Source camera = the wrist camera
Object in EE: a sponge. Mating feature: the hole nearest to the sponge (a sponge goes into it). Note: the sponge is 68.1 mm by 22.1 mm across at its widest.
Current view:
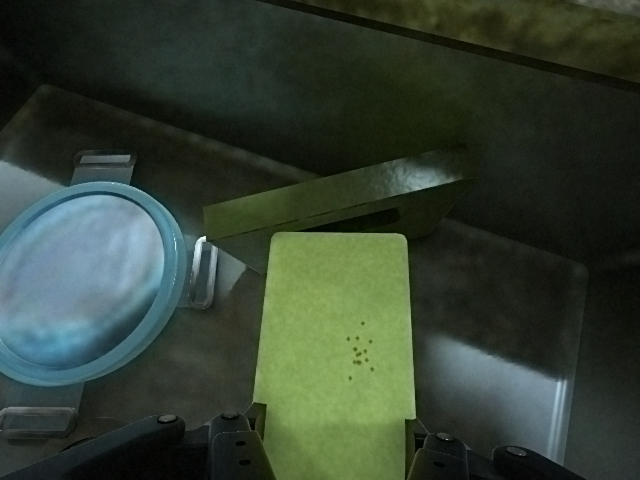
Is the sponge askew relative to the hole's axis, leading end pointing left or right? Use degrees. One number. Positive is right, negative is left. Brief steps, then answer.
Leading end at [338, 237]
50 mm back along its center line: [334, 337]
If it were straight, that would be at [362, 334]
The difference has a component of 27.2 px left
At about 2.12 px/mm, that's 27.2 / 2.12 = 12.8 mm
Its back end leans asin(12.8 / 50) = 15° that way, so its leading end points right
=> 15
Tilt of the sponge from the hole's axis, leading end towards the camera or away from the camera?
Away
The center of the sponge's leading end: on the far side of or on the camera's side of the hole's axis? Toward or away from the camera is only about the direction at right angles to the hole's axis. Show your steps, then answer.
Leading end at [338, 237], hole at [342, 228]
Gap along the axis ≈ 8.5 mm
Pushed straight in, it lands at [334, 222]
Its miss has a component of 7.4 px towards the camera
Scale that way ≈ 0.61 px/mm
Offset = 7.4 / 0.61 = 12.1 mm
=> Camera's side
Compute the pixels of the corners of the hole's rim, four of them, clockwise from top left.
[276, 235], [407, 204], [399, 221], [286, 248]
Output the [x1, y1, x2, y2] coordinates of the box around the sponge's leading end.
[272, 229, 405, 244]
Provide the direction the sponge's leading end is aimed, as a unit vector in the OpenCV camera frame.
[0.05, -0.95, 0.32]
